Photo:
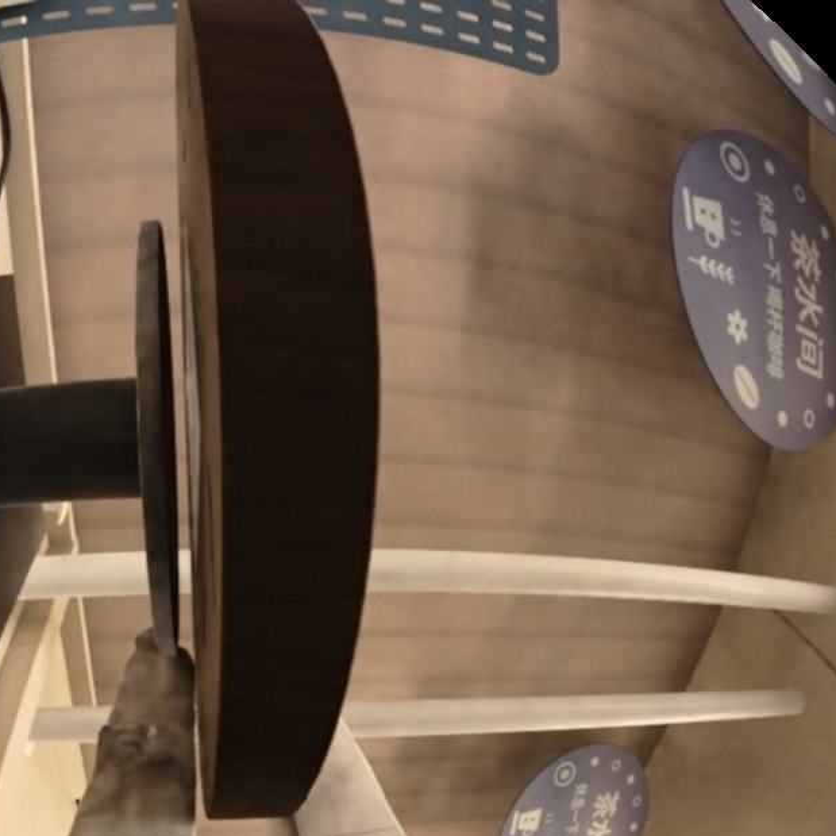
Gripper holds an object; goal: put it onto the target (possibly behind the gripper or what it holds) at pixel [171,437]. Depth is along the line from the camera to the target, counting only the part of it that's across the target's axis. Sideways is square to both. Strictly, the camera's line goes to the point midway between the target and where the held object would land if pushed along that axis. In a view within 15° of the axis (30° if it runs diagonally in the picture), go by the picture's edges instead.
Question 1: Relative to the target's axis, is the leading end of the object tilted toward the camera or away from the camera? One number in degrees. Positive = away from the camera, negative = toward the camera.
-1
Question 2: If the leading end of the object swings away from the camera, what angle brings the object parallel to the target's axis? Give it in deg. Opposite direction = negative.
1
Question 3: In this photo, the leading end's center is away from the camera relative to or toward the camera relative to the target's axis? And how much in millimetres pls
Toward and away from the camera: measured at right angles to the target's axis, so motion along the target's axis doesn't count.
Can't tell exactly from this view: probably between 16 mm toward and 13 mm away. A closer look or another angle would help.
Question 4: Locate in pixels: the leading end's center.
(191, 403)
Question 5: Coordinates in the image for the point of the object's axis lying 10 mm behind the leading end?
(250, 402)
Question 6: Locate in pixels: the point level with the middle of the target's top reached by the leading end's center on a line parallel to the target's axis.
(170, 404)
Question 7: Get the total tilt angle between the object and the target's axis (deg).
1°
